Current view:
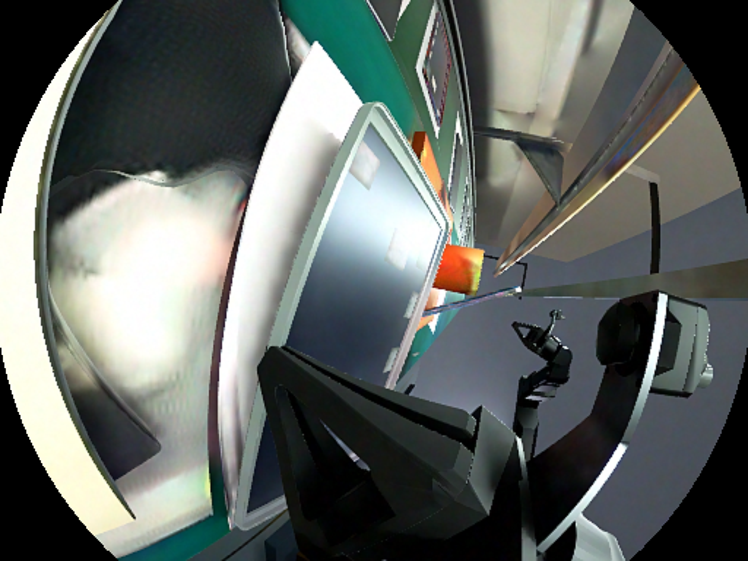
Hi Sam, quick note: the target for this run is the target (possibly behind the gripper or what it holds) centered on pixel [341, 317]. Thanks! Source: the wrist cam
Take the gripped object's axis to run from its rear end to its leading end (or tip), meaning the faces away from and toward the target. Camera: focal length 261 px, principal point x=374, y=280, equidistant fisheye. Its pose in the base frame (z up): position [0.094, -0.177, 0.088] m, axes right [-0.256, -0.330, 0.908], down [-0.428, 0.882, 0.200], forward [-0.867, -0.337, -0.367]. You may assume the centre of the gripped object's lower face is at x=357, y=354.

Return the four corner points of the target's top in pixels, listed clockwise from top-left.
x=312, y=36, x=413, y=183, x=360, y=424, x=231, y=533

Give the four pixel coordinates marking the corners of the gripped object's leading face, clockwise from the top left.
x=362, y=96, x=443, y=223, x=358, y=449, x=232, y=524

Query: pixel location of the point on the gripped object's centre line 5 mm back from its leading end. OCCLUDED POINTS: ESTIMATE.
x=363, y=357

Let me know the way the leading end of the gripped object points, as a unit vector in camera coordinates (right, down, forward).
[-0.83, -0.29, 0.47]

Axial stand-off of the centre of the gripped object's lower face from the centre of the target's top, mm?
22.4 mm

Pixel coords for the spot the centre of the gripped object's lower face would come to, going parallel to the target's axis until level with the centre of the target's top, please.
x=330, y=344

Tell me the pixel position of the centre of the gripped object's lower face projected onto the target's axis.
x=369, y=325

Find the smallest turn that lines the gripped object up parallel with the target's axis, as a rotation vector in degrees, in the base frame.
[8, -4, 0]

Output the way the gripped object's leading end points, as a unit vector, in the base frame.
[-0.07, -0.14, -0.99]

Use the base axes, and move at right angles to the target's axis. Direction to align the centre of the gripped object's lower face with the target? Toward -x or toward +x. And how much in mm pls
Can't tell exactly from this view: somewhere between 5.0 mm -x and 5.0 mm +x. I'd look again from closer, or from another side.

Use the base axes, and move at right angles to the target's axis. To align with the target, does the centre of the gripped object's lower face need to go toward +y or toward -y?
-y

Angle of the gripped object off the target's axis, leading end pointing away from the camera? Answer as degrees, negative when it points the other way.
+5.3

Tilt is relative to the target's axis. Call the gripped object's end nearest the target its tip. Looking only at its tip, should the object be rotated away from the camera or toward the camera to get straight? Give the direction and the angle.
Toward the camera, 5.3°

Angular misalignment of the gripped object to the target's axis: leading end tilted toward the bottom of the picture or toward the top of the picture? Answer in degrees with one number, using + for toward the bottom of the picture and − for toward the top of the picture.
-7.4

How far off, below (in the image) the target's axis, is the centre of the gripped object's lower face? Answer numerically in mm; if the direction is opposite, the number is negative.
+21.2

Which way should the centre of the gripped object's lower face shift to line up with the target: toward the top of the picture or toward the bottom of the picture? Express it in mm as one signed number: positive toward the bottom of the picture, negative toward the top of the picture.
-21.2

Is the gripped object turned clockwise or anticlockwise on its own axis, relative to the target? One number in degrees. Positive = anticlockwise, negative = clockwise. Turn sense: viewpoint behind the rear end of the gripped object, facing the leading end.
-4.8

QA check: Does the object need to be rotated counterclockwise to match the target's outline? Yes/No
Yes

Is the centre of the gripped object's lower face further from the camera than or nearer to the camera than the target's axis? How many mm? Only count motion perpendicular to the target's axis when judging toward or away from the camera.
Can't tell exactly from this view: somewhere between 13.0 mm nearer and 2.0 mm nearer. A closer look or another angle would help.

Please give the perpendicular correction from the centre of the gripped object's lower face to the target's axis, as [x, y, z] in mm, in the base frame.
[-1.4, -21.5, 0.0]

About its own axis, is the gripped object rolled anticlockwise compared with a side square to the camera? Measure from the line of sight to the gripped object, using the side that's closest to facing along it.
Yes
